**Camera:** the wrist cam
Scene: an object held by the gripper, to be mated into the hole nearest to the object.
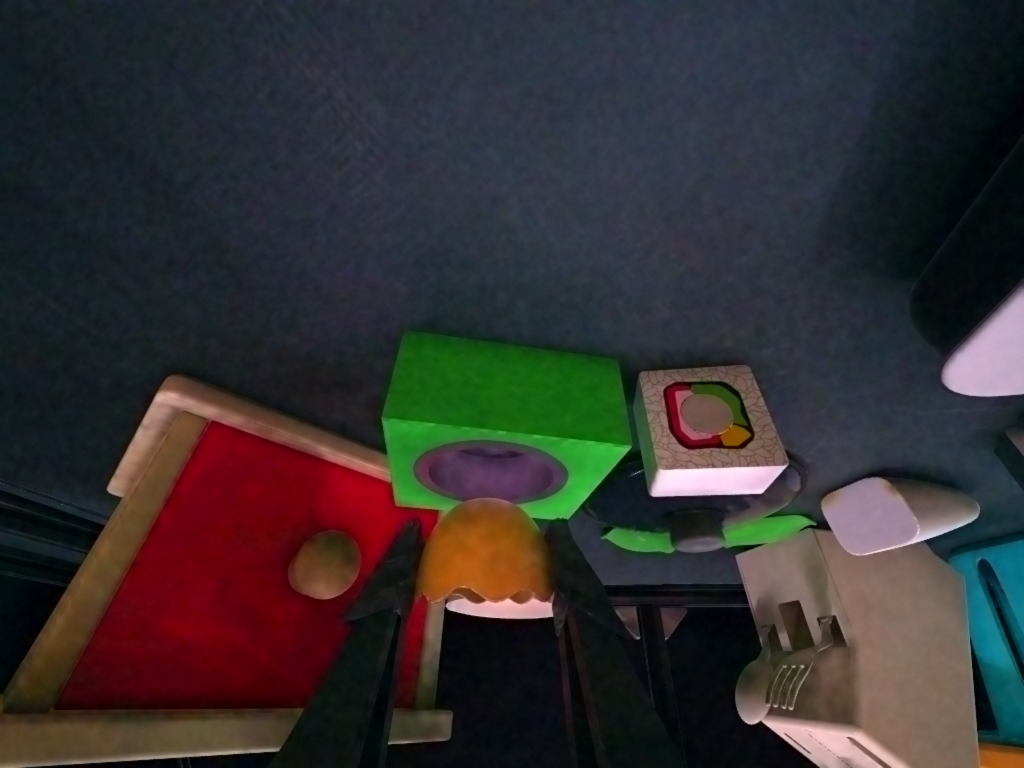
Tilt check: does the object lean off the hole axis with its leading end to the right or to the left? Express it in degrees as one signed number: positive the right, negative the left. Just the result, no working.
-1.4
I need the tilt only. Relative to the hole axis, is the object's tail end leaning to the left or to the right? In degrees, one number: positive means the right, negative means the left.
1.4
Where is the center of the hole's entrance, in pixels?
[490, 477]
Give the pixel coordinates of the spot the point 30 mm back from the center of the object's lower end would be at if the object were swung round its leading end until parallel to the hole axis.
[481, 598]
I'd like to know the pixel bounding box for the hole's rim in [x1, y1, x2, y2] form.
[428, 448, 553, 500]
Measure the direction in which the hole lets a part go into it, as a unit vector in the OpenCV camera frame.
[0.03, -0.80, 0.60]
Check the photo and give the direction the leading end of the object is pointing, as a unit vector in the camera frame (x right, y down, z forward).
[0.01, -0.87, 0.49]
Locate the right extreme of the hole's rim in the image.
[552, 480]
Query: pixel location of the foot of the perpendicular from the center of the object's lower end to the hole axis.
[489, 496]
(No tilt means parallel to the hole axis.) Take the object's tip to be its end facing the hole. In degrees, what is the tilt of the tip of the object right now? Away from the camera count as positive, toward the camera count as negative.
-7.4°
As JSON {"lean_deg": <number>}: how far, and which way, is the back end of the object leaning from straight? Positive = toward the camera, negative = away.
{"lean_deg": -7.4}
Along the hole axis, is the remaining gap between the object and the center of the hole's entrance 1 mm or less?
No
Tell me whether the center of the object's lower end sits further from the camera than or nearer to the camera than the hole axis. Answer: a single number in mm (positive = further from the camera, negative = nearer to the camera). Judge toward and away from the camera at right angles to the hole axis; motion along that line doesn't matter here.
2.8
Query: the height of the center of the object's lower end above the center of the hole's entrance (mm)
6.8 mm
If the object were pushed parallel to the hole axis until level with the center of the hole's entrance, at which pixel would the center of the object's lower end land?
[489, 480]
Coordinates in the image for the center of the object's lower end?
[488, 499]
